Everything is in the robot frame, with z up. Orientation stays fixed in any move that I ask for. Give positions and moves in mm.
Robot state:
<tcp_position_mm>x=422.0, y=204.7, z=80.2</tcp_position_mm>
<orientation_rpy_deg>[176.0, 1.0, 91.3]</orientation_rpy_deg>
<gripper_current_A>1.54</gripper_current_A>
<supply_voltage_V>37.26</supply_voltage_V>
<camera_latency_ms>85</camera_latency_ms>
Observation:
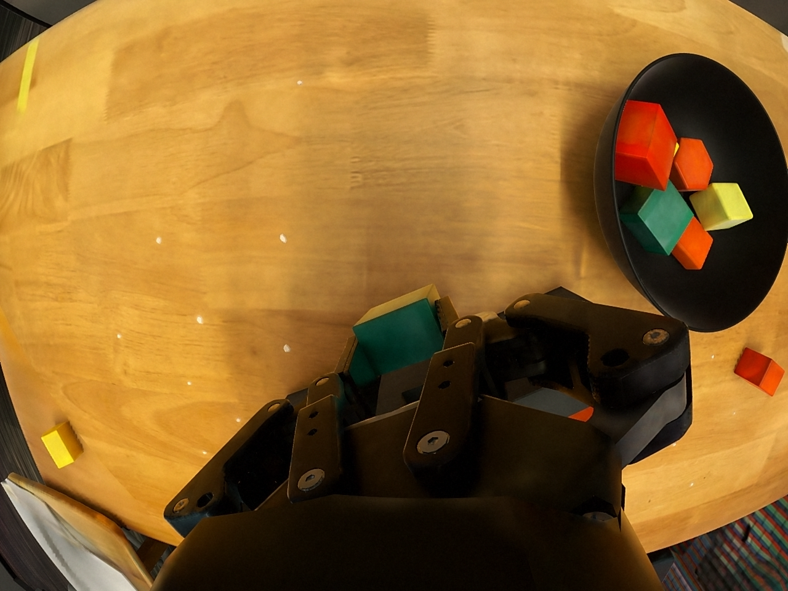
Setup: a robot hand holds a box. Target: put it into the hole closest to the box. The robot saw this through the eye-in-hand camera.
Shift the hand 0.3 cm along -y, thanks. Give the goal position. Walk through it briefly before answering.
Now at x=422.0, y=204.7, z=80.2
Move by x=0.0, y=-3.0, z=0.0
x: 422.0 + 0.0 = 422.0
y: 204.7 - 3.0 = 201.7
z: 80.2 + 0.0 = 80.2
So: x=422.0, y=201.7, z=80.2
